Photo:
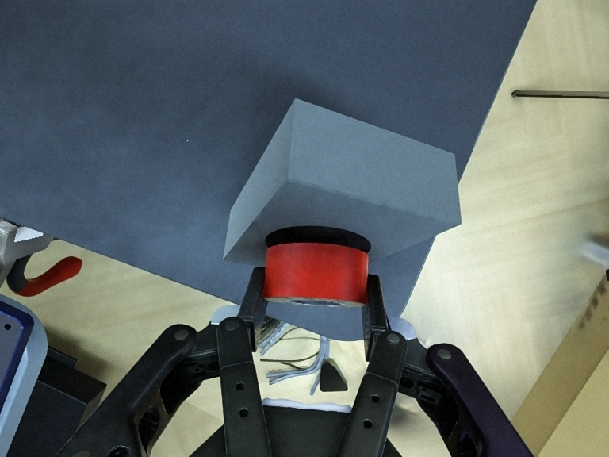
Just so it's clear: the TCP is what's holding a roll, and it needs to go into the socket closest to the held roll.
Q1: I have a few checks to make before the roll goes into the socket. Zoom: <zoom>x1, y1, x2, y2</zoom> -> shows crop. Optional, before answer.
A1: <zoom>160, 90, 390, 320</zoom>
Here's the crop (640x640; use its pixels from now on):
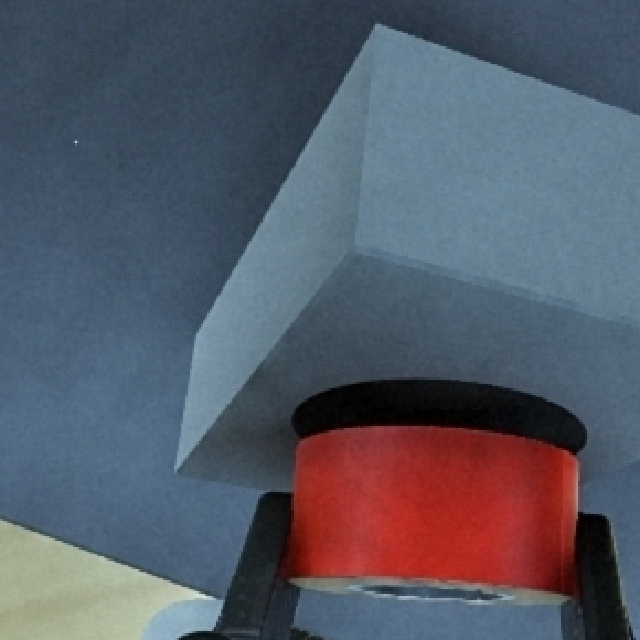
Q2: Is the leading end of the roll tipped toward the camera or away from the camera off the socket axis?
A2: toward
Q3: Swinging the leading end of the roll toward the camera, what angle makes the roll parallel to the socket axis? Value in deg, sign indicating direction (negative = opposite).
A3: -6
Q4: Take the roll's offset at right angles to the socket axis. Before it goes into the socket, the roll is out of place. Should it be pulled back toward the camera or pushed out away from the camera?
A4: Pulled back
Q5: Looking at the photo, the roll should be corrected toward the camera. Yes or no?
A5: Yes
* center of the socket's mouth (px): (438, 434)
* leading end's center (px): (437, 457)
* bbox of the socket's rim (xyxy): [291, 378, 587, 478]
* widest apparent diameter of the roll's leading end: 282 px
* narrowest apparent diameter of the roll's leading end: 57 px
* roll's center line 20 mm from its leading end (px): (430, 567)
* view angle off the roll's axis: 78°
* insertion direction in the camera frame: [0.07, -0.93, 0.37]
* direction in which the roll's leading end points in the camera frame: [0.06, -0.96, 0.27]
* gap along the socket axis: 2.7 mm
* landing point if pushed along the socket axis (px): (437, 444)
